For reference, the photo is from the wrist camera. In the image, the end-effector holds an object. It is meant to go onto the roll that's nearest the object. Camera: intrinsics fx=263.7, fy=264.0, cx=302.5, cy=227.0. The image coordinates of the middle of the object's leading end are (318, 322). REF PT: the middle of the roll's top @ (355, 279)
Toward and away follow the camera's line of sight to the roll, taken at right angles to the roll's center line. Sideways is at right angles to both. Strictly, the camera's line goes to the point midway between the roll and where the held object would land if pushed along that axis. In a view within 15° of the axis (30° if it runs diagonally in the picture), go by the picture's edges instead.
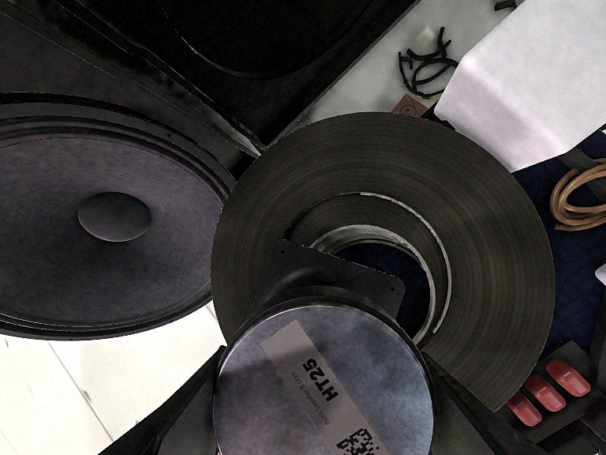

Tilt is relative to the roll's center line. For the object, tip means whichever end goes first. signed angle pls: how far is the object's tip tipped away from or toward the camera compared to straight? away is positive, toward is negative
+5°
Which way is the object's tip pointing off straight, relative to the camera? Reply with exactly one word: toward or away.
away
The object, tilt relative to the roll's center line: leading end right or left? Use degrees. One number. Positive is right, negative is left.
-10
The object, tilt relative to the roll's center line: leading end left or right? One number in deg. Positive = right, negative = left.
-10
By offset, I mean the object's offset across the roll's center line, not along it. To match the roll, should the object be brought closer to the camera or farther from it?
Closer
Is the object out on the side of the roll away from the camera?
Yes
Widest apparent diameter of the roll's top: 351 px
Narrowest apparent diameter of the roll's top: 329 px
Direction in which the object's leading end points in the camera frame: [0.05, -0.01, 1.00]
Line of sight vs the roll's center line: 12°
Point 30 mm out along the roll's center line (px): (352, 289)
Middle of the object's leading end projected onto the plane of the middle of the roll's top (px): (322, 315)
